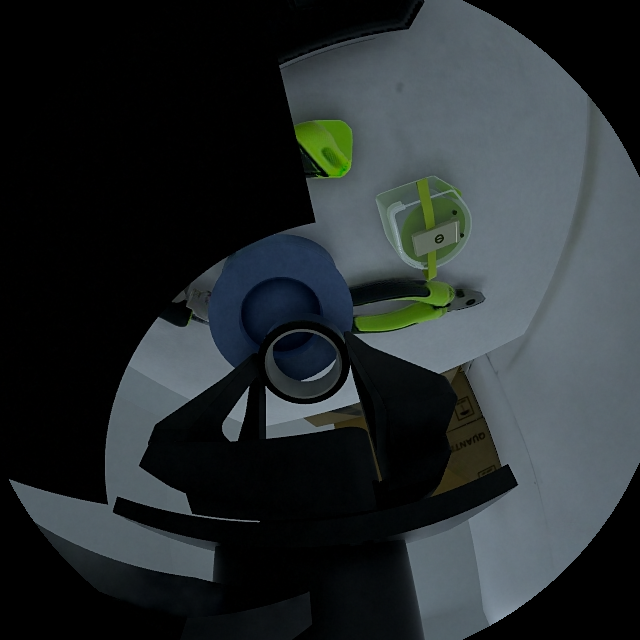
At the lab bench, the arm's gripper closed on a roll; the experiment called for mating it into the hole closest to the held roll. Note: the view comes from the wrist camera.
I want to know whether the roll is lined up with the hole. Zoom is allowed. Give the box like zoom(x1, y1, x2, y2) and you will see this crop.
zoom(190, 220, 400, 430)
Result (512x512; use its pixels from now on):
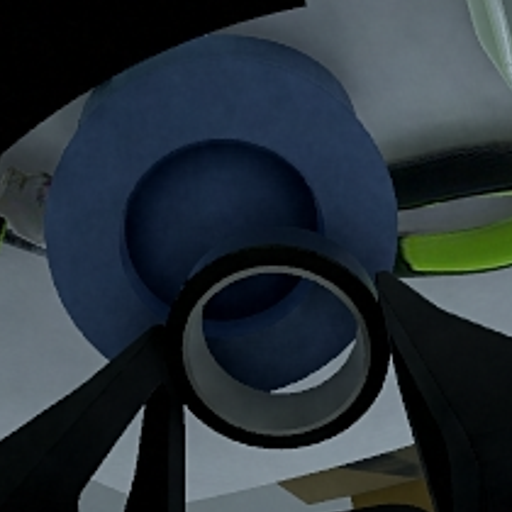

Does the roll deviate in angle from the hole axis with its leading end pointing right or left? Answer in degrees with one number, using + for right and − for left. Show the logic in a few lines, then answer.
Leading end at (279, 325)
10 mm back along its center line: (277, 341)
If it were straight, that would be at (284, 342)
The difference has a component of 6.3 px left
At about 4.27 px/mm, that's 6.3 / 4.27 = 1.5 mm
Its back end leans asin(1.5 / 10) = 9° that way, so its leading end points right
So: 9

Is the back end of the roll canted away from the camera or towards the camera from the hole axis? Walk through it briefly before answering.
If it were straight, the roll would be seen about 26° from end-on
It's seen about 23° from end-on
Its back end leans 26 - 23 = 3° towards the camera, so its leading end points away from the camera
So: Towards

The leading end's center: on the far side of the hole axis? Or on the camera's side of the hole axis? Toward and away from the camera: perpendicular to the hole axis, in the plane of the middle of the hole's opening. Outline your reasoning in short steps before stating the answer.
Leading end at (279, 325), hole at (222, 243)
Gap along the axis ≈ 6.5 mm
Pushed straight in, it lands at (276, 314)
Its miss has a component of 80.0 px away from the camera
Scale that way ≈ 3.7 px/mm
Offset = 80.0 / 3.7 = 21.6 mm
So: Far side
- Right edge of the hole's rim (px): (324, 224)
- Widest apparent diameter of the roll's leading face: 202 px
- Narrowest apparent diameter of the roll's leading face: 186 px
